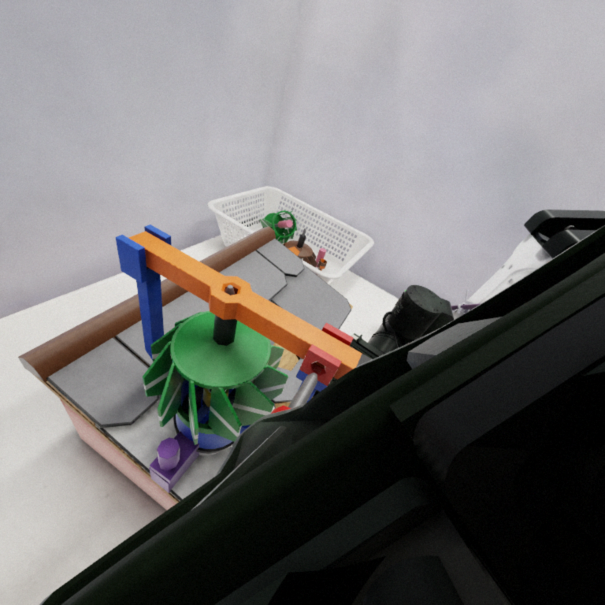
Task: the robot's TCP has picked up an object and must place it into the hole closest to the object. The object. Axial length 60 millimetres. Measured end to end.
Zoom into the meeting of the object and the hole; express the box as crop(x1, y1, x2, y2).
crop(260, 350, 360, 450)
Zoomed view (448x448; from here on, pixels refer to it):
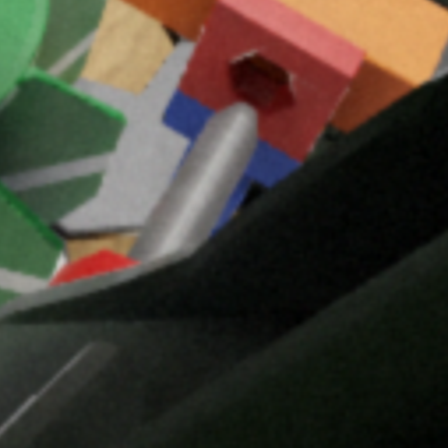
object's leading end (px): (244, 113)

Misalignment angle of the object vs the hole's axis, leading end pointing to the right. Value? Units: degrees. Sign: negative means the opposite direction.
-0.2
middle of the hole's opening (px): (260, 83)
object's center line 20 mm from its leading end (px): (177, 229)

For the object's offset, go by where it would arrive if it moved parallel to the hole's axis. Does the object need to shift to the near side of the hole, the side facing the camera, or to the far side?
far

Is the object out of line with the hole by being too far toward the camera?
Yes
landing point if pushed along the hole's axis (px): (270, 67)

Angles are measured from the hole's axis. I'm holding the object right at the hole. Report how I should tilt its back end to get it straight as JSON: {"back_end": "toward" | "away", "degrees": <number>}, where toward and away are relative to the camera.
{"back_end": "away", "degrees": 11.3}

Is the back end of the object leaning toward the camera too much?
Yes
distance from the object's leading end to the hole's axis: 3 mm
